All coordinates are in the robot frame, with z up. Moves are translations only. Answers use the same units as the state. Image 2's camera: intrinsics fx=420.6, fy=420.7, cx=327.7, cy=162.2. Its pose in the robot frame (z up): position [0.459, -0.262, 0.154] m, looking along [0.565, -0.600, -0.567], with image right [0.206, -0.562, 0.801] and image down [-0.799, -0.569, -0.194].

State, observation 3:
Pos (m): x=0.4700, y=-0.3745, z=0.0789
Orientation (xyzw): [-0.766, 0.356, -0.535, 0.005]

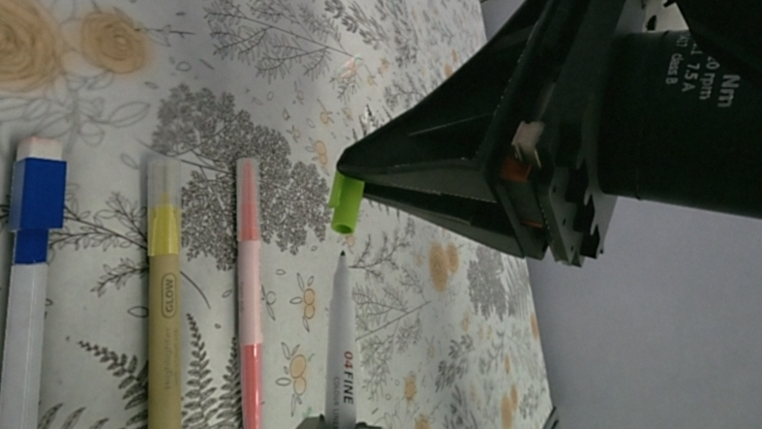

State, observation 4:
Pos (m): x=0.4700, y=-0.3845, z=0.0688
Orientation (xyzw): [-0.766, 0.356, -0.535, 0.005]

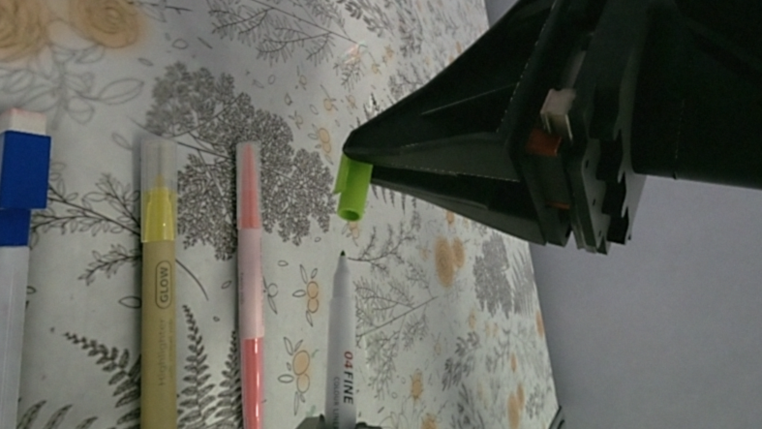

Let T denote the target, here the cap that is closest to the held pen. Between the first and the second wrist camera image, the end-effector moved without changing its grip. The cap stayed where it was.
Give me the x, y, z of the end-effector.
x=0.4700, y=-0.3845, z=0.0688
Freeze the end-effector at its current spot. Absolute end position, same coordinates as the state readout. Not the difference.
x=0.4700, y=-0.3845, z=0.0688
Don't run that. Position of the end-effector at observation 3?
x=0.4700, y=-0.3745, z=0.0789
